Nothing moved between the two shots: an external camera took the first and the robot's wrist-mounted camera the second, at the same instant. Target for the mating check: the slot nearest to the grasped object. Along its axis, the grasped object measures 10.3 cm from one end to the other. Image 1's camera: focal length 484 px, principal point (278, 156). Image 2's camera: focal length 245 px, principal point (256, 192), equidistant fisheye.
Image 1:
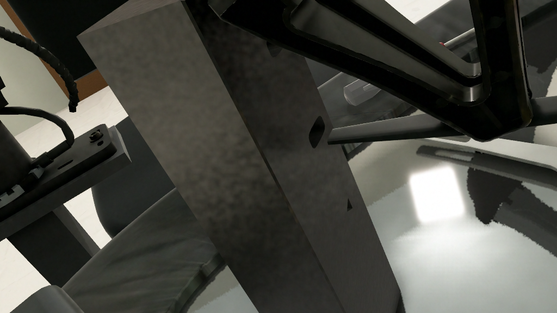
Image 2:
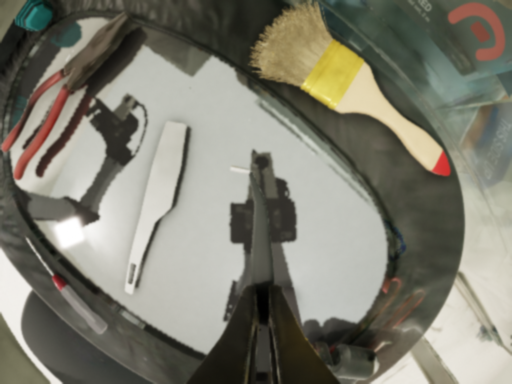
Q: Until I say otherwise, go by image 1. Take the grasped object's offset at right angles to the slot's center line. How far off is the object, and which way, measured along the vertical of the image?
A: 2.1 mm toward the bottom
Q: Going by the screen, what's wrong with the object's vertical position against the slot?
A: It's low
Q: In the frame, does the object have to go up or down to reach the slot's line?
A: It has to go up in the frame.
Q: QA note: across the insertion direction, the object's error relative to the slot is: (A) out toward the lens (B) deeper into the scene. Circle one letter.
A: A
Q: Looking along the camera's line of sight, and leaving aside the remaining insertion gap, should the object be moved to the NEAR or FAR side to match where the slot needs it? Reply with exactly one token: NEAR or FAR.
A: FAR
